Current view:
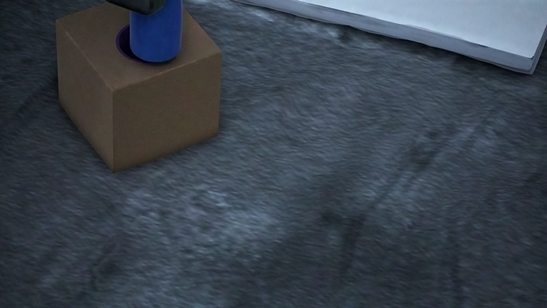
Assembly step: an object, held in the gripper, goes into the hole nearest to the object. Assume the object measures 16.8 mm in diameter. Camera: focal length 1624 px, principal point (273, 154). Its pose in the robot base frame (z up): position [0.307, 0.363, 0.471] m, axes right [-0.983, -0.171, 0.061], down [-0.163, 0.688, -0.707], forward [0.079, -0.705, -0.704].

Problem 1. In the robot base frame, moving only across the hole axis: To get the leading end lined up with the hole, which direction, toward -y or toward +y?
-y

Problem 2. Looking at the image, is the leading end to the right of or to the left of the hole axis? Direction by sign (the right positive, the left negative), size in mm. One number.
2.4

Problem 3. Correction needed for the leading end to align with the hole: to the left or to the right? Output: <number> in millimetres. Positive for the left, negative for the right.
2.4

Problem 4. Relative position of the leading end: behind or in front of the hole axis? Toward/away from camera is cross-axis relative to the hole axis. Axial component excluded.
In front

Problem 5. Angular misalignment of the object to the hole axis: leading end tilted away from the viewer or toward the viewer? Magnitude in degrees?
Away, 1°

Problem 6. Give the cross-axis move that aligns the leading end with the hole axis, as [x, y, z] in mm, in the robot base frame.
[3.4, -3.9, 0.0]

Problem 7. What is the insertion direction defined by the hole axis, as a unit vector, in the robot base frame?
[0.00, 0.00, -1.00]

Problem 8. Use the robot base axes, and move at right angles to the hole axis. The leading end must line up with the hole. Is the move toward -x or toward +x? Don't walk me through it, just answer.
+x

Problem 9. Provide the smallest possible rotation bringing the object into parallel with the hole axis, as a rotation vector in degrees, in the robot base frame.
[1, 1, 0]

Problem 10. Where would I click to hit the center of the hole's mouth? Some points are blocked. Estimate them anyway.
(148, 41)

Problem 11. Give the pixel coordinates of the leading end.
(155, 45)

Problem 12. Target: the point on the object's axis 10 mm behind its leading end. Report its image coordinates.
(156, 22)

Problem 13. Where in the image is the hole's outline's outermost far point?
(148, 22)

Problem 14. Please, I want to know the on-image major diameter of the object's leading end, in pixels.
51 px

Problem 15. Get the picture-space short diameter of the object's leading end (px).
34 px

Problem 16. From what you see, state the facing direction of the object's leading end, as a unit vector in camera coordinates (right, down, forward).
[-0.07, 0.70, 0.71]

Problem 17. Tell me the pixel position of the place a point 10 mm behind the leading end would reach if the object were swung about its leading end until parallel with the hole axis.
(155, 21)

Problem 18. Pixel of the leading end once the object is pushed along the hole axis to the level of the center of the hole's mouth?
(155, 50)
